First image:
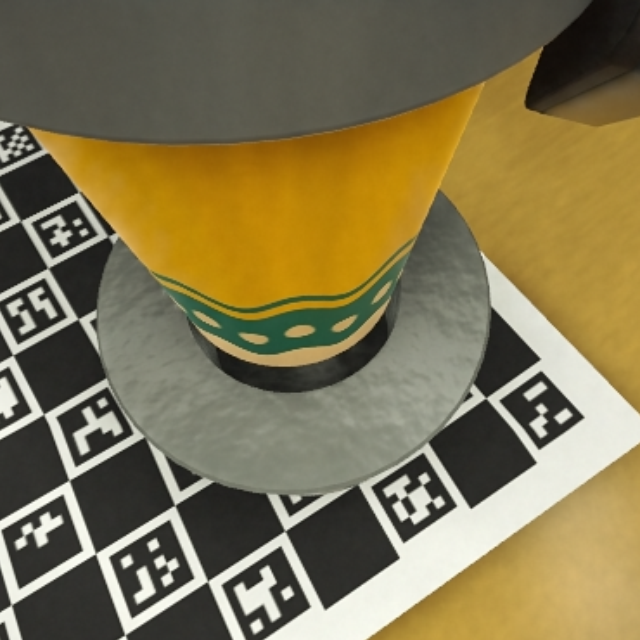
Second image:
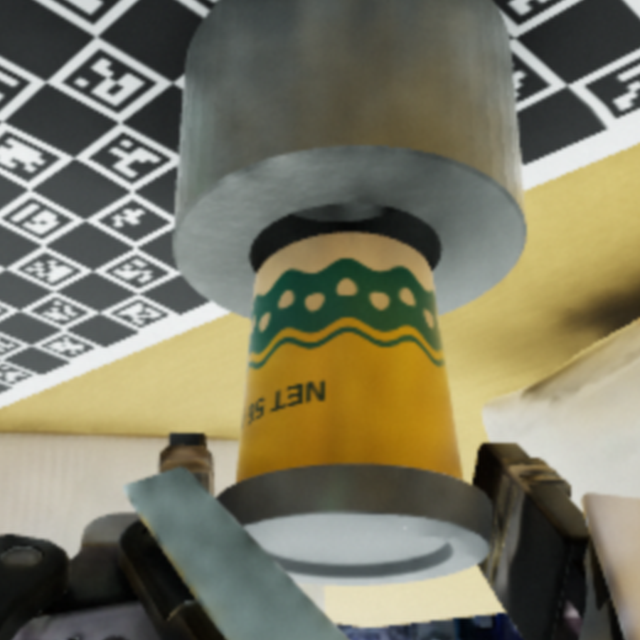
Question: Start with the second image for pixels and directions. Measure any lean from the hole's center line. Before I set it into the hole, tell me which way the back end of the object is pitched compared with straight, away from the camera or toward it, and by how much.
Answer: Toward the camera by 3°
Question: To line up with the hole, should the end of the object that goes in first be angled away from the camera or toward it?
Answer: toward
